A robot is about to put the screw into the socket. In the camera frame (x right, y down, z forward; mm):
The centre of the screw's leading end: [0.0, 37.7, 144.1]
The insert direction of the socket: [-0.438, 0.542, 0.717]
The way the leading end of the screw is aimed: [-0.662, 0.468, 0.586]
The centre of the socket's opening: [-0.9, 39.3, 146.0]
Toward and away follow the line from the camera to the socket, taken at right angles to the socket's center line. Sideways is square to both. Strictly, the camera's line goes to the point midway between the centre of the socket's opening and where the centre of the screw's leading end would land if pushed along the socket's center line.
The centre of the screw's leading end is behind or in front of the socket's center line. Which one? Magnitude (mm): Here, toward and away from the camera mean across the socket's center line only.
In front, 0.2 mm
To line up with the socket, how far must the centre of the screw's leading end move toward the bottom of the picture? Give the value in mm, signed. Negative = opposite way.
0.2
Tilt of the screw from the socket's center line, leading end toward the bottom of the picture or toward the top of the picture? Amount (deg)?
Up, 10°
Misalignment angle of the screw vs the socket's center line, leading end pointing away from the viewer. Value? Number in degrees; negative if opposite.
-12
